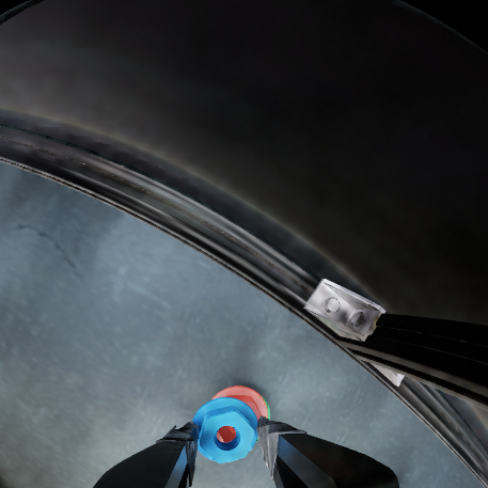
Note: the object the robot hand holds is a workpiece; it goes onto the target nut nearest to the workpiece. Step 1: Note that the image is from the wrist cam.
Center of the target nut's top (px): (239, 423)
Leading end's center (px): (224, 429)
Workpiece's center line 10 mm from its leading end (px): (226, 436)
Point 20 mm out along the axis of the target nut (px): (245, 439)
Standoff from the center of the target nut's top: 3.3 mm
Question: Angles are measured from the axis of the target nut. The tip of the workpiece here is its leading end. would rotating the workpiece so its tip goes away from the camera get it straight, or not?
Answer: no
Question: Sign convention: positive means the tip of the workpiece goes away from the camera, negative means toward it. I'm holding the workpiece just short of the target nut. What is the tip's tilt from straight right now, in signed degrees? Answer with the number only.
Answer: 4
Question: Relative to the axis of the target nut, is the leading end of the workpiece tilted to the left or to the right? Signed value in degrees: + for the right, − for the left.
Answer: -1
